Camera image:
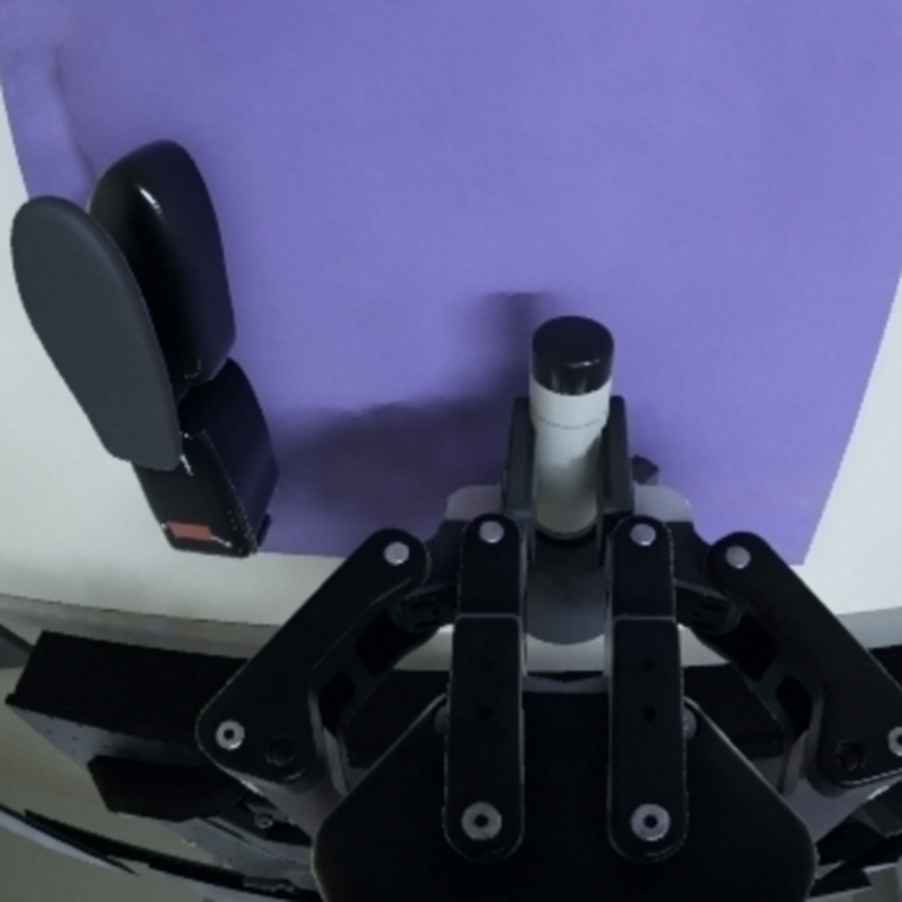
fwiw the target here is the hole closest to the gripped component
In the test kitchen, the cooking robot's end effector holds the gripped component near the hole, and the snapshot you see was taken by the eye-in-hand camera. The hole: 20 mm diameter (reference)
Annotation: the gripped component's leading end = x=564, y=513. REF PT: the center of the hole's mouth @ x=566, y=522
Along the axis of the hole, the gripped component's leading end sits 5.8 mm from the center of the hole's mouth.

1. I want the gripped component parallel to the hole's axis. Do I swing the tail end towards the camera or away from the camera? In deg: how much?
away, 5°

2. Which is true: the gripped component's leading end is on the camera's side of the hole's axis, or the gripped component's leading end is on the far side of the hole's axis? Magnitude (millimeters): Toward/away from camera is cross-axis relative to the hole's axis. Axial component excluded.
camera's side, 2.2 mm

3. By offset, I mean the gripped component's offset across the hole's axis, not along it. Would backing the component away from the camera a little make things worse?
No
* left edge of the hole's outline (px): x=531, y=520
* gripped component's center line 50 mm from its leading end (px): x=571, y=372
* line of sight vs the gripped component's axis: 38°
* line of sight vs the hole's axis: 43°
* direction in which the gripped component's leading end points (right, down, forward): [-0.06, 0.72, 0.69]
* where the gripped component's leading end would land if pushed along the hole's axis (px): x=564, y=527
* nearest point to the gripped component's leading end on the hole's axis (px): x=567, y=507
